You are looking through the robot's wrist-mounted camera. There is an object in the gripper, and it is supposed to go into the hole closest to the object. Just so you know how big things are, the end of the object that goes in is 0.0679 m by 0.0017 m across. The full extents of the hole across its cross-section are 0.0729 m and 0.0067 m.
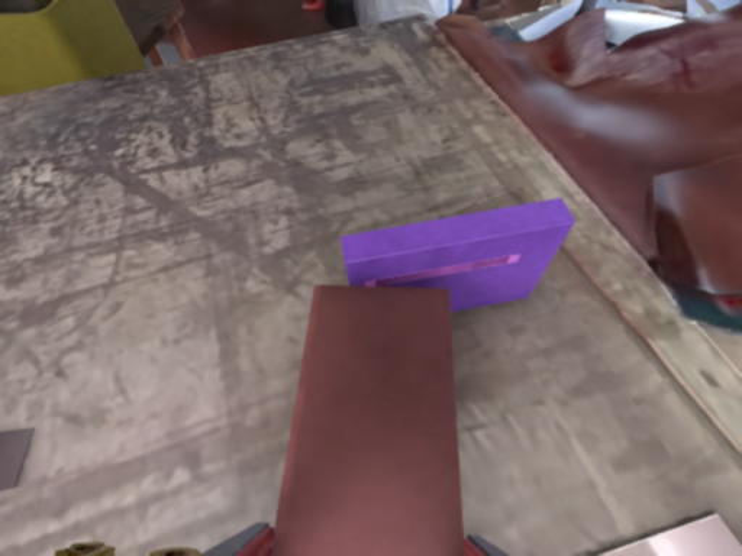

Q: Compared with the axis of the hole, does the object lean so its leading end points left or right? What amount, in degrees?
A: 13 deg right

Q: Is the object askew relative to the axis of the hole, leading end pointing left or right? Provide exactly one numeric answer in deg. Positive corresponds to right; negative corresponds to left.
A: +13

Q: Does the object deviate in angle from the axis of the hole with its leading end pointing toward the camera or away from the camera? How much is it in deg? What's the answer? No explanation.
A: 3 deg away

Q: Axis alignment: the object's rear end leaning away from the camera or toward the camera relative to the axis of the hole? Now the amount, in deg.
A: 3 deg toward

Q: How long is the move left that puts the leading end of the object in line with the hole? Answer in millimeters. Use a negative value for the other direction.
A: -32

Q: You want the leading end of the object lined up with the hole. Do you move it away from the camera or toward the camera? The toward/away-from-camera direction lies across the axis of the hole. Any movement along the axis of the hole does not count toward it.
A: away

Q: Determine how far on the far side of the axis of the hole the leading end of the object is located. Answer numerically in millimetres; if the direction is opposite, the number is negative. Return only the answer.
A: -13

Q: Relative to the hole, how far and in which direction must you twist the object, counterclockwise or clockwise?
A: Twist it 3° counterclockwise.

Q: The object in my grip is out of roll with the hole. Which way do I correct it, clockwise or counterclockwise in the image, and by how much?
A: Counterclockwise, by 3°.
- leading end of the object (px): (381, 286)
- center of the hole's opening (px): (442, 271)
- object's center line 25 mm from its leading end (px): (379, 331)
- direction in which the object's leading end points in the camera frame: [0.06, -0.84, 0.53]
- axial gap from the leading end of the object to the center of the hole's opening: 7 mm
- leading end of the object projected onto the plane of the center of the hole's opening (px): (379, 275)
